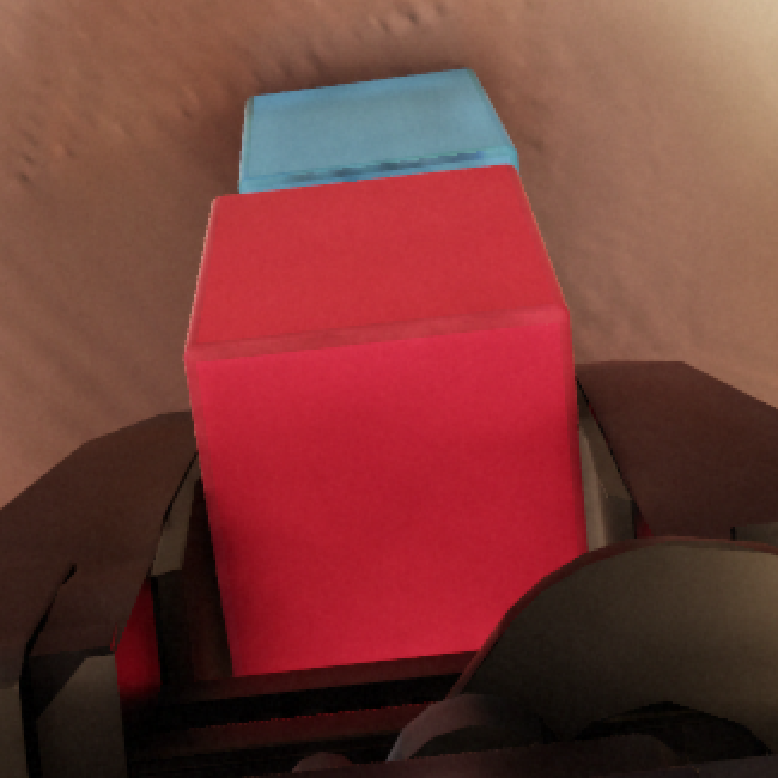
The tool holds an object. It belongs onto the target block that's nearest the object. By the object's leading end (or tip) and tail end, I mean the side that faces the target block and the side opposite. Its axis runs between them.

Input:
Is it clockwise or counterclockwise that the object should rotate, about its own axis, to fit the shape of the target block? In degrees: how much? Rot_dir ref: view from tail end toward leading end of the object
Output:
Counterclockwise, 1 deg
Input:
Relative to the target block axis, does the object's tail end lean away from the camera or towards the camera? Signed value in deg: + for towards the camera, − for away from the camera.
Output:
0
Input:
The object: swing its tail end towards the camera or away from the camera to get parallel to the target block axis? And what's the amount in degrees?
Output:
0 deg
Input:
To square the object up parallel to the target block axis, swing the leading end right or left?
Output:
Left
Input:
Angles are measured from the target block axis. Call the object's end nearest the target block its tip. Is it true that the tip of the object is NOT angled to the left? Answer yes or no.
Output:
yes
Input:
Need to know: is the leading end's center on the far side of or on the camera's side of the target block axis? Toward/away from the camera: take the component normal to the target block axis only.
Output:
Camera's side
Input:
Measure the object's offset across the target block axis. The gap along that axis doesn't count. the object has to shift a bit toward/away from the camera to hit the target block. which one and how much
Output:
away, 3.8 mm
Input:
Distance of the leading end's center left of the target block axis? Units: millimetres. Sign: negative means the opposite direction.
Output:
2.1
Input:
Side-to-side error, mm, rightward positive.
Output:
-2.1 mm
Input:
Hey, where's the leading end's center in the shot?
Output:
(398, 468)
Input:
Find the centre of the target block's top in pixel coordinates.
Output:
(412, 424)
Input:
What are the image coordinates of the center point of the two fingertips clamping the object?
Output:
(402, 508)
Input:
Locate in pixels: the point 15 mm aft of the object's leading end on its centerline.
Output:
(405, 568)
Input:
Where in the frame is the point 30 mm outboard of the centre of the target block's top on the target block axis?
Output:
(443, 612)
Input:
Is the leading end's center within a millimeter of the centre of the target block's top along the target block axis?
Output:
No
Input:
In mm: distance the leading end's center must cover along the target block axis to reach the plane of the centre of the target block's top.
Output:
13.4 mm
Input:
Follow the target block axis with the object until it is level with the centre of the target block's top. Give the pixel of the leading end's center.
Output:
(388, 396)
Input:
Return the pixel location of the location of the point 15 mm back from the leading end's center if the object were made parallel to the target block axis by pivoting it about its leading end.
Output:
(411, 566)
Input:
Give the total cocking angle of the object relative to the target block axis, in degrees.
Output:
2 deg
